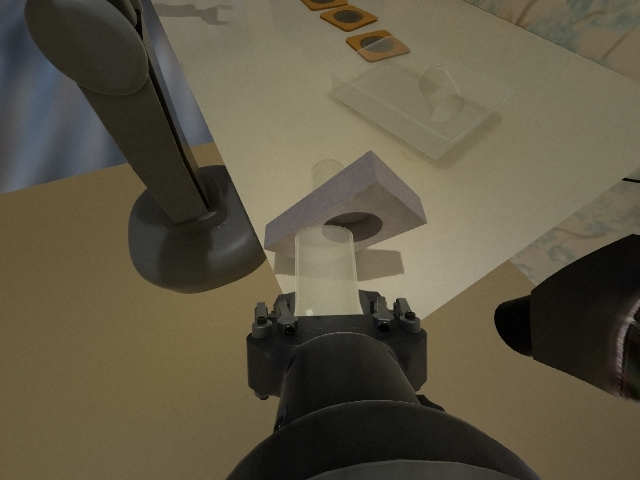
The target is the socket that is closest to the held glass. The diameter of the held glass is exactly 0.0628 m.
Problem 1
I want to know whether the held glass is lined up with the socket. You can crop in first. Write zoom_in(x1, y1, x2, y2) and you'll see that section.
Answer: zoom_in(250, 160, 450, 360)
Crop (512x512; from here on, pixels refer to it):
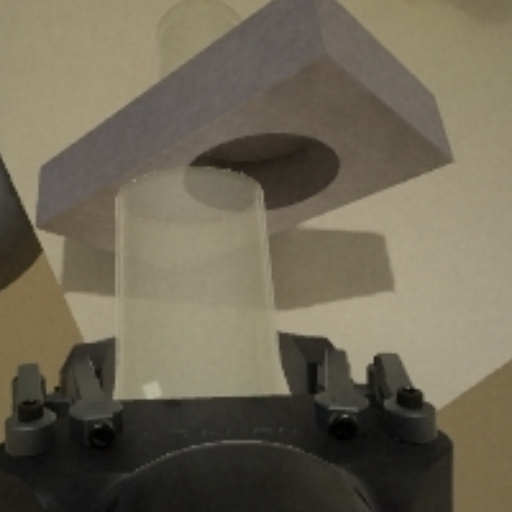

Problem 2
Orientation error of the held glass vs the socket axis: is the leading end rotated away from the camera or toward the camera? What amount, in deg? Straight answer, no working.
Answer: 4 degrees toward

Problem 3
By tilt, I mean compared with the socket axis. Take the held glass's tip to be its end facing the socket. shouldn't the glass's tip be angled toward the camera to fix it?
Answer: no

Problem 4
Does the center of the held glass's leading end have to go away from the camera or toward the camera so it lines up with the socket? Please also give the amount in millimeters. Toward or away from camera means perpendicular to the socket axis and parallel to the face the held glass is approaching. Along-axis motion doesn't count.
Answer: Unclear from this view: probably between 5.0 mm toward and 5.0 mm away. I'd look again from closer, or from another side.

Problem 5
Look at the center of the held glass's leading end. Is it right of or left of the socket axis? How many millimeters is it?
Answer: 31.1 mm left

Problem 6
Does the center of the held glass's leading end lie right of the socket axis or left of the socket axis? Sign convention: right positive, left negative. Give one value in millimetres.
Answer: -31.1
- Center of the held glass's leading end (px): [189, 198]
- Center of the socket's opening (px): [260, 177]
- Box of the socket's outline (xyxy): [183, 133, 339, 211]
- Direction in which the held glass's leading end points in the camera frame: [-0.04, -0.92, 0.39]
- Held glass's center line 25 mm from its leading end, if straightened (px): [192, 253]
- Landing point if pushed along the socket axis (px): [188, 184]
